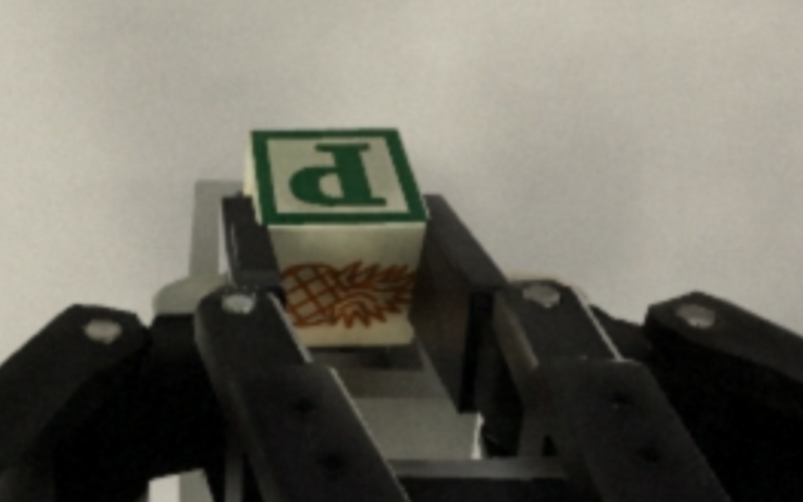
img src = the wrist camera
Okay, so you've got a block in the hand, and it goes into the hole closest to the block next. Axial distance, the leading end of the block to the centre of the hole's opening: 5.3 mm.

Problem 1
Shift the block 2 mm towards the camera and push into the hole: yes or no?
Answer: No. Swing the block's back end 15° away from the camera, pivoting on its leading end. Roll it 3° clockwise, as seen from its back end. Then make that move, and push it straight in.
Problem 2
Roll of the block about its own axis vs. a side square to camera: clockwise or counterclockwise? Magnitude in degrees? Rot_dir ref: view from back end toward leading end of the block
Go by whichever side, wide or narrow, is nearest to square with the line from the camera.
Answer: Counterclockwise, 12°
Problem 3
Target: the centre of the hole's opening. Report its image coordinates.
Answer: [323, 320]
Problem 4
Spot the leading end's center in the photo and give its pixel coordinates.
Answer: [321, 292]
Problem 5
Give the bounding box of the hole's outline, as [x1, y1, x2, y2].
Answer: [237, 279, 425, 370]
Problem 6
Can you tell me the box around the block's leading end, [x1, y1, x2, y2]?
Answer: [242, 242, 411, 349]
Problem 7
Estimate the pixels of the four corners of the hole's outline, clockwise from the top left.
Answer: [237, 279], [394, 282], [425, 370], [239, 366]
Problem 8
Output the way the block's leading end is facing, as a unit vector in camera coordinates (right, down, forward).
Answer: [0.00, 0.81, 0.58]
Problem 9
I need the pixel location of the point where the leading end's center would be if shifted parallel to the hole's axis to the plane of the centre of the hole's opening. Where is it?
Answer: [319, 316]
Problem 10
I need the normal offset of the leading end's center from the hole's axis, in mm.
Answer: 2 mm
